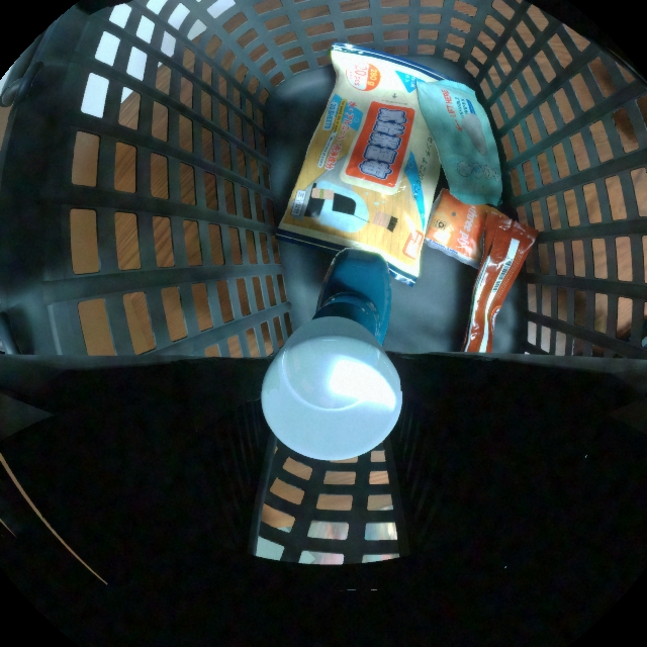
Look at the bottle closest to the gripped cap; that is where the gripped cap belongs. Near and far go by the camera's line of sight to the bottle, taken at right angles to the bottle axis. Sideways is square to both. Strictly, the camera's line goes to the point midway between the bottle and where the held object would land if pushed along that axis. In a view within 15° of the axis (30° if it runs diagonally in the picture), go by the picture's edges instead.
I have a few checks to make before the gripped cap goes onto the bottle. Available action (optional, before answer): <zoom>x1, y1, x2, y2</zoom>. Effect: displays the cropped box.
<zoom>250, 260, 420, 430</zoom>
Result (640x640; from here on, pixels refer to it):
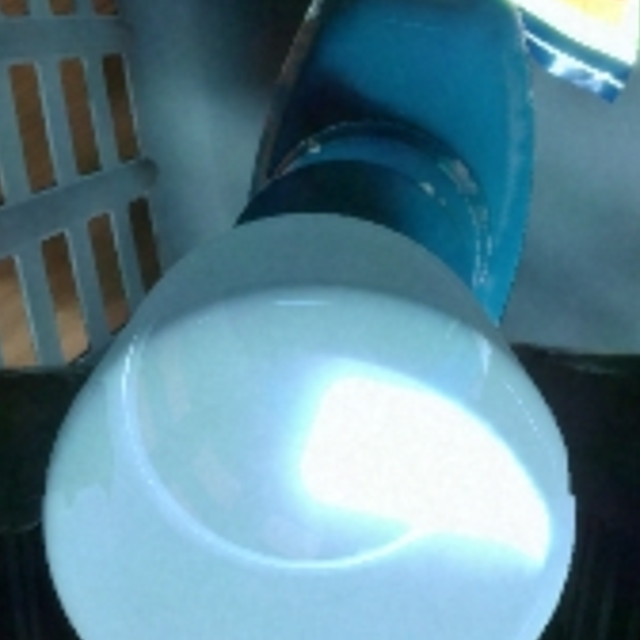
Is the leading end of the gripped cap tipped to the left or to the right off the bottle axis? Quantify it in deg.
Left, 8.1°
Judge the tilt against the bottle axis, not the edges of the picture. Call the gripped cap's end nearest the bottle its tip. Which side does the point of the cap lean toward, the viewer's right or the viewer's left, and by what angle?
The viewer's left, 8.1°
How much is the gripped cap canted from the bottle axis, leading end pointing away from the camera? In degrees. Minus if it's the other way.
4.6
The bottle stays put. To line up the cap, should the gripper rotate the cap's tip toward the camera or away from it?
Rotate the tip 4.6° toward the camera.
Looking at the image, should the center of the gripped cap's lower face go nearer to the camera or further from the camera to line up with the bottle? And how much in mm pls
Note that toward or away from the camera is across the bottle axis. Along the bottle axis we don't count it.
Nearer, 4.9 mm
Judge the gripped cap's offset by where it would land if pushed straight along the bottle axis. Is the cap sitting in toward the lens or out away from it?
out
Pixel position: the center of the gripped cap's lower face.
x=310, y=405
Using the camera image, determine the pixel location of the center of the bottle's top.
x=343, y=289
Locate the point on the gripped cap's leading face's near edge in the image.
x=398, y=230
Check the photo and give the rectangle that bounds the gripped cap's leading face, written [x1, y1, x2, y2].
[116, 212, 504, 575]
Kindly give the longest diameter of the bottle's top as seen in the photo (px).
256 px
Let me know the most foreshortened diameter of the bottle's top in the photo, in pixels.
244 px
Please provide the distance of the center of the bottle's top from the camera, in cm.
10.5 cm
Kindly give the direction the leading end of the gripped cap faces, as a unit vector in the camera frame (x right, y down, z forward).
[0.03, -0.19, 0.98]
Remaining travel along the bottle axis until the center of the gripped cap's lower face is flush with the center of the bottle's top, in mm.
19.2 mm
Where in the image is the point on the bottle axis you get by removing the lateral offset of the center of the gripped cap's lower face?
x=312, y=344
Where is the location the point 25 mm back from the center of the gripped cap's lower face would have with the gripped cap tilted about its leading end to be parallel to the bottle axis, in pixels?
x=244, y=540
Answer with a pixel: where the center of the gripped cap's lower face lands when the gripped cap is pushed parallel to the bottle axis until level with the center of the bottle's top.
x=341, y=340
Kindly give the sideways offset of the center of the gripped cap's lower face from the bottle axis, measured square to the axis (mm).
5.3 mm
